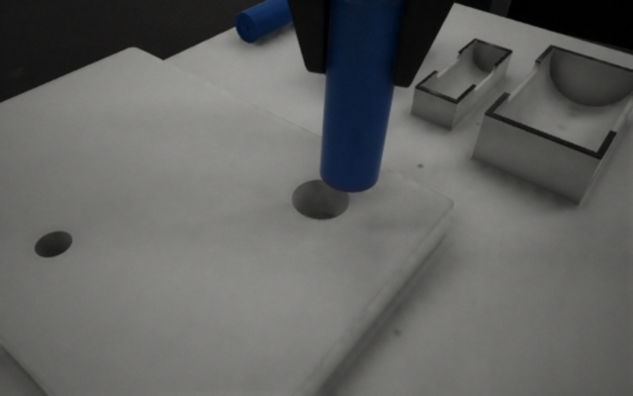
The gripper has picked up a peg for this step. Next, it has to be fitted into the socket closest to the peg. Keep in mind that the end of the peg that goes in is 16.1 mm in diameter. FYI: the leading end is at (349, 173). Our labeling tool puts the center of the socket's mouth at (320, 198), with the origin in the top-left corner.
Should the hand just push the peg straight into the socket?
Not yet. Move the peg 0.7 cm left and 0.3 cm away from the camera. Then push it straight in.
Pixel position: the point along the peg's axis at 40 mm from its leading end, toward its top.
(363, 33)
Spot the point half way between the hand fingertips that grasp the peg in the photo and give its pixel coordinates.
(367, 75)
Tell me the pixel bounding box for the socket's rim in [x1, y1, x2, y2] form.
[292, 179, 349, 218]
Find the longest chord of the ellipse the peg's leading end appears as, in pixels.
59 px
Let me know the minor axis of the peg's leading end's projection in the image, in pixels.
39 px
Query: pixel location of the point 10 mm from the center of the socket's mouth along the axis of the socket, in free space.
(322, 172)
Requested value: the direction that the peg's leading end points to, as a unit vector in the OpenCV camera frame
[-0.03, 0.72, 0.70]
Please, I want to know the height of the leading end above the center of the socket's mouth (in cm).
1.3 cm
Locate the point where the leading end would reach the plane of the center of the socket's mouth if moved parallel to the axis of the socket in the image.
(345, 207)
